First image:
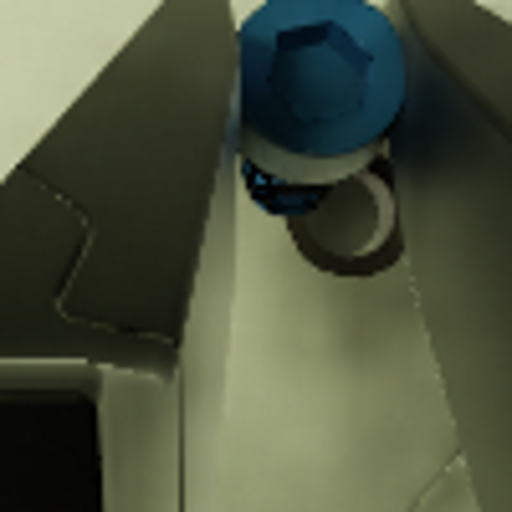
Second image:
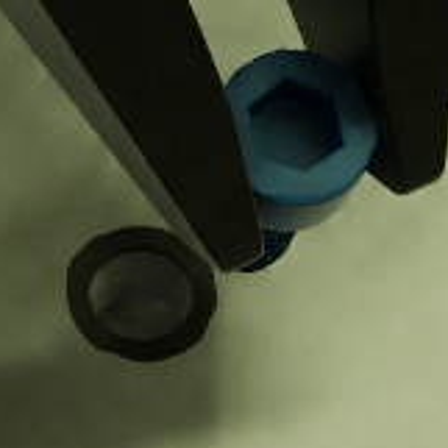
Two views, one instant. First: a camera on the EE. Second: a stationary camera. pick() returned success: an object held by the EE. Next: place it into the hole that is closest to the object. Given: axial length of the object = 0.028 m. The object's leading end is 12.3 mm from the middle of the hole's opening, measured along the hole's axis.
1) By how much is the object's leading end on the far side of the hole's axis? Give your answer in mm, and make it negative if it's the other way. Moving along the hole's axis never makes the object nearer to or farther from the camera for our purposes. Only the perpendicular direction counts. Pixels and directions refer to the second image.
1.0
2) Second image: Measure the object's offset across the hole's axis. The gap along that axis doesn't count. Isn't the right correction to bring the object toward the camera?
Yes
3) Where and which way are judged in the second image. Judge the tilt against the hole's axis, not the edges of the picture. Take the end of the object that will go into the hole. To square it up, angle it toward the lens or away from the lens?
Toward the lens
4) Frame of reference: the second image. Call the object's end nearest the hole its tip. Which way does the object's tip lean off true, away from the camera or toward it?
Away
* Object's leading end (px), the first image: (287, 172)
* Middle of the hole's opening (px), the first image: (350, 212)
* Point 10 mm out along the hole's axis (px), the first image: (366, 208)
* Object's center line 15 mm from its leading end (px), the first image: (302, 123)
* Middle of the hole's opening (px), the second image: (141, 293)
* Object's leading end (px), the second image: (242, 226)
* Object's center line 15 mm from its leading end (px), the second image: (270, 174)
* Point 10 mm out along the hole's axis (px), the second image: (144, 241)
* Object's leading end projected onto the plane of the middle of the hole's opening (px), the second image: (236, 290)
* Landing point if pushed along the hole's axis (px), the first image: (274, 179)
